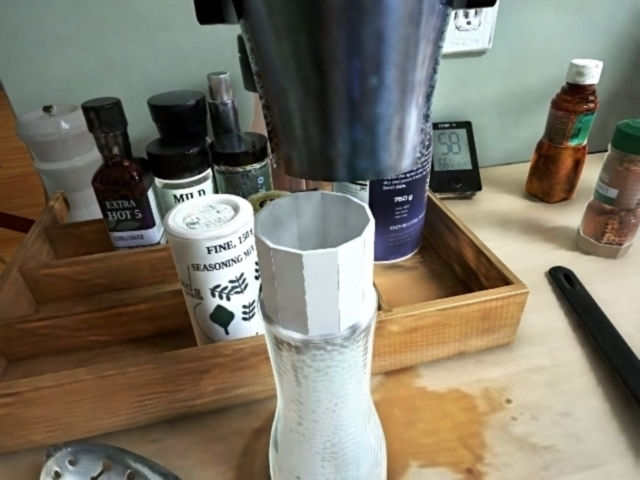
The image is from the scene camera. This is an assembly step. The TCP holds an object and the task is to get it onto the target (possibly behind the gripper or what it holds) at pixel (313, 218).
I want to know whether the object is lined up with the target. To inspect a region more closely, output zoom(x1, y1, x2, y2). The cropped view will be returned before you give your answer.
zoom(210, 0, 550, 340)
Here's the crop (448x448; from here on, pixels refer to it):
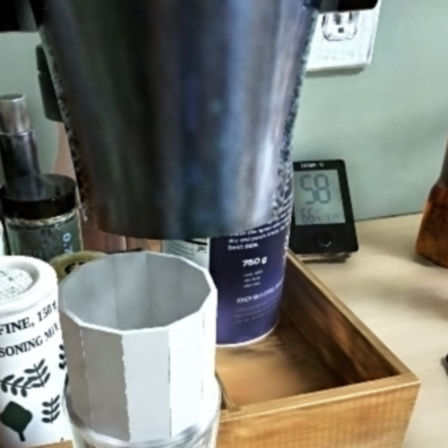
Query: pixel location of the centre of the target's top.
[135, 287]
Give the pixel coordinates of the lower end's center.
[181, 207]
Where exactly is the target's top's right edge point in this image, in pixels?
[216, 285]
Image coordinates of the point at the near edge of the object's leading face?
[187, 240]
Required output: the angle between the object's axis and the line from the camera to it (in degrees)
73.6 deg
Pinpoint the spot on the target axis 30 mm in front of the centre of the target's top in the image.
[129, 175]
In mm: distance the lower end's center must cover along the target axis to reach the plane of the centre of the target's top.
21.4 mm
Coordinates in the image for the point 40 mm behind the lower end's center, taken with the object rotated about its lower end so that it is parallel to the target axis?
[180, 20]
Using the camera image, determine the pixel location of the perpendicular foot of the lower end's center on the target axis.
[131, 210]
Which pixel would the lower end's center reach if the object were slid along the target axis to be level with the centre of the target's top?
[182, 284]
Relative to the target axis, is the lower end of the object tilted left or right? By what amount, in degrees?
right, 1.0 deg
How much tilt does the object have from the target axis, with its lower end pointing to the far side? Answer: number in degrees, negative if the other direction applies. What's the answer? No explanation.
-6.4
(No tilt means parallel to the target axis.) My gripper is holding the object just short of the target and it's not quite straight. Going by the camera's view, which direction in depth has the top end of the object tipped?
Away from the camera
